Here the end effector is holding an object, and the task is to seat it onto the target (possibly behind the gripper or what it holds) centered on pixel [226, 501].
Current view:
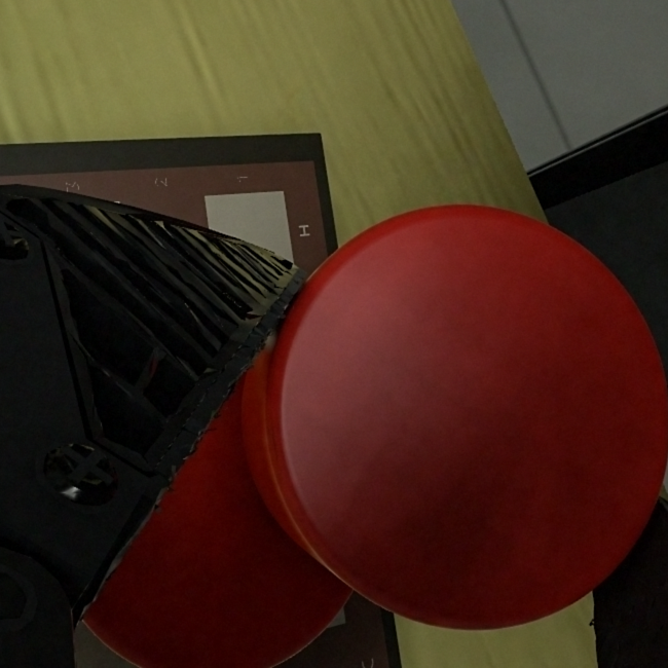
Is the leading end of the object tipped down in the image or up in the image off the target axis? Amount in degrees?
Up, 1°

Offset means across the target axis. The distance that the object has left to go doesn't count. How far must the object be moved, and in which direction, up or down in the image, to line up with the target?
14.6 mm down

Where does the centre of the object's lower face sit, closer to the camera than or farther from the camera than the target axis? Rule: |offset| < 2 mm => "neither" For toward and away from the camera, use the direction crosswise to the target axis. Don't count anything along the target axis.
Farther

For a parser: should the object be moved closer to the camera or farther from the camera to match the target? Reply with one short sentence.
It should be moved closer to the camera.

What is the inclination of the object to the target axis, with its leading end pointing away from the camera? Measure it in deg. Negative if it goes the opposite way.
12

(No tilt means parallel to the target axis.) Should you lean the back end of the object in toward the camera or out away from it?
away
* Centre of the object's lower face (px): (402, 414)
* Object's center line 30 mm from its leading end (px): (462, 409)
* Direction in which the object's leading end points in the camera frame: [-0.17, 0.17, 0.97]
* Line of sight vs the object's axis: 16°
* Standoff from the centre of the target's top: 6.6 mm
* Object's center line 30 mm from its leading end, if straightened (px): (504, 407)
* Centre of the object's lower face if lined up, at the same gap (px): (238, 504)
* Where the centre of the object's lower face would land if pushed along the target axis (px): (384, 415)
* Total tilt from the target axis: 12°
